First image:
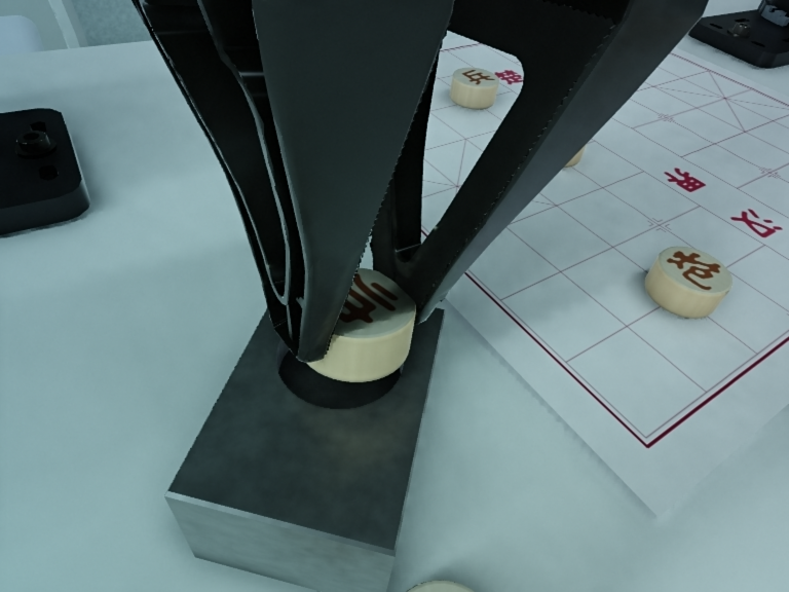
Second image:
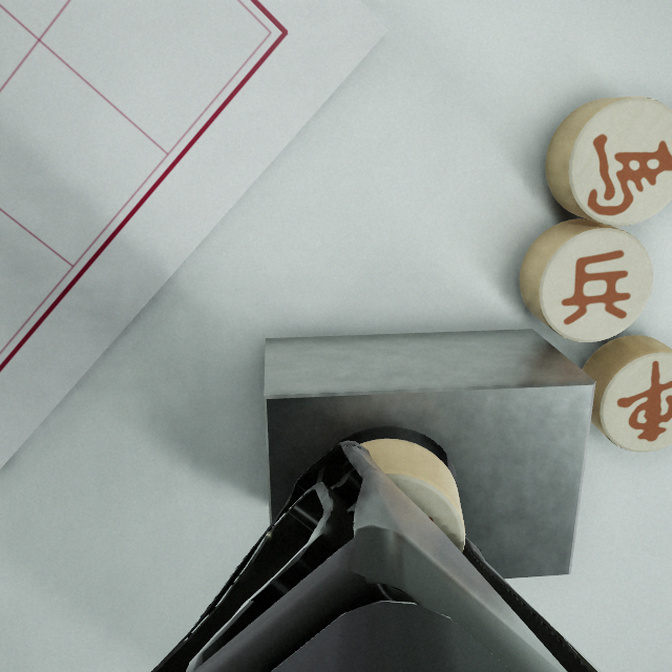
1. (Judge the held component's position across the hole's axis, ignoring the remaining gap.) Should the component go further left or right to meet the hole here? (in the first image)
left
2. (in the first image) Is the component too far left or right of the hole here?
right
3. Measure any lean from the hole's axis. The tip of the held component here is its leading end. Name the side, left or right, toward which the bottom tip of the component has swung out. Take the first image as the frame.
left
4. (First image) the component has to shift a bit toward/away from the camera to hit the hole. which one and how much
away, 0.9 mm
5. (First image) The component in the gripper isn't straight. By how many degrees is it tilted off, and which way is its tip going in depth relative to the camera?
9°, tip toward the camera
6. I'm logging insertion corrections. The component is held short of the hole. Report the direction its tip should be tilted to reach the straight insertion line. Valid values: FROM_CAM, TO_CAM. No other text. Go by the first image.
FROM_CAM
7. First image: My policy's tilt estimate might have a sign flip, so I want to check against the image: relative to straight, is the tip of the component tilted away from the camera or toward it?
The tip is tilted toward the camera.
